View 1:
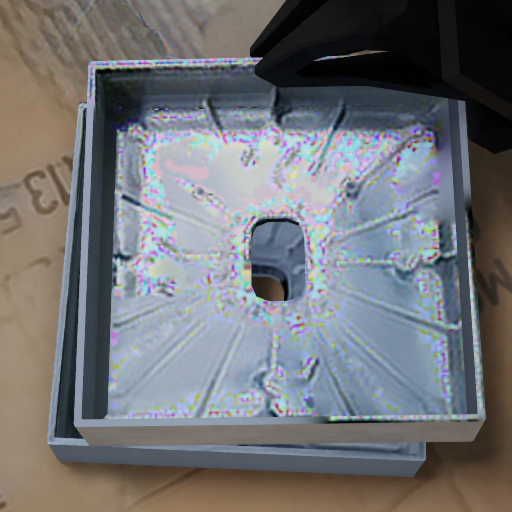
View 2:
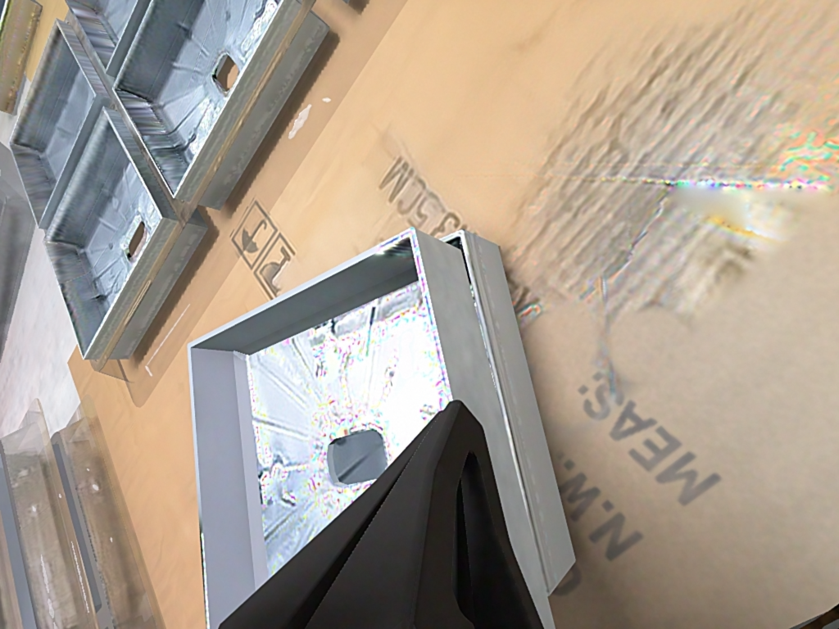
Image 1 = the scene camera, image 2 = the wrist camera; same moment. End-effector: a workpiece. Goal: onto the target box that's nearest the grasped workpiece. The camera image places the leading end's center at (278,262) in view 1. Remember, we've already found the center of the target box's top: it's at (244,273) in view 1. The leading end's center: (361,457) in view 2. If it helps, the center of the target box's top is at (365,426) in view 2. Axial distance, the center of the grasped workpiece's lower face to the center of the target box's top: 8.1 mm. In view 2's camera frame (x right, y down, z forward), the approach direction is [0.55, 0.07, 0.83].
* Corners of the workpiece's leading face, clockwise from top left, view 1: (101,101), (452,92), (474,441), (88,447)
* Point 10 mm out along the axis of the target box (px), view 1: (245,264)
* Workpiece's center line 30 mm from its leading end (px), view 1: (275,232)
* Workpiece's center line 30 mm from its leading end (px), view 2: (304,466)
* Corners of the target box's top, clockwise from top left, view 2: (249,319), (465,227), (551,597), (283,589)
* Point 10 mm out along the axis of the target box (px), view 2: (349,429)
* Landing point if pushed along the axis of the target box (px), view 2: (373,453)
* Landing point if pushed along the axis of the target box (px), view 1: (277,270)

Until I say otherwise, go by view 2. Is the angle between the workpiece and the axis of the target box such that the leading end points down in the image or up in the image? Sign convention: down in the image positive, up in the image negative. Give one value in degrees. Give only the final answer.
4

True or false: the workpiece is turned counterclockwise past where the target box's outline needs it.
True

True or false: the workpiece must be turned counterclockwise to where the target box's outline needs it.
False

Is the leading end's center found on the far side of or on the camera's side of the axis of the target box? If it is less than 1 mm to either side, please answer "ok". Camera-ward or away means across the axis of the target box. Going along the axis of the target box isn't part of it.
Camera's side

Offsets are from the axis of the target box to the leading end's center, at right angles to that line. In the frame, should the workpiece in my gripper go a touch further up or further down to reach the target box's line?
up

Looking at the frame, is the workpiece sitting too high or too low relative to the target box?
Too low

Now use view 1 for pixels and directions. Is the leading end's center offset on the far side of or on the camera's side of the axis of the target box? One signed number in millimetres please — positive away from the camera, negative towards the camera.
2.3
